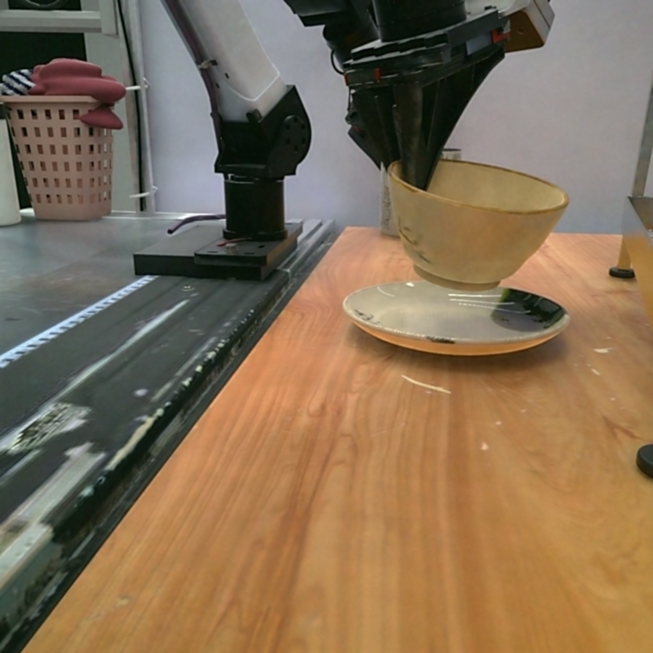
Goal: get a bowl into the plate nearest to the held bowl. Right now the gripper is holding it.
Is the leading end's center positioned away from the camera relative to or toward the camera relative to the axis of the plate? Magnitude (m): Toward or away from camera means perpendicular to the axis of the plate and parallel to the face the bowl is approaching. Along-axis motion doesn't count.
Unclear from this view: somewhere between 0.004 m toward and 0.007 m away. I'd look again from closer, or from another side.
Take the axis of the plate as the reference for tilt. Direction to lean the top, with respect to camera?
Away from the camera.
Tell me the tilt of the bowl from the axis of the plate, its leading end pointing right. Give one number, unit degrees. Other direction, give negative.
-7
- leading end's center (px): [456, 273]
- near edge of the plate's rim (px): [449, 340]
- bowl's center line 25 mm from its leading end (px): [463, 238]
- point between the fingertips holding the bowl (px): [418, 197]
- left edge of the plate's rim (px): [349, 299]
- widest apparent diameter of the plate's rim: 212 px
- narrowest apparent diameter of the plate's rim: 59 px
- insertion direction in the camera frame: [-0.01, 0.95, 0.31]
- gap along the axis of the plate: 0.024 m
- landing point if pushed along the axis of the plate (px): [453, 307]
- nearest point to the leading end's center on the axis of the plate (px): [454, 273]
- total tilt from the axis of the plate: 11°
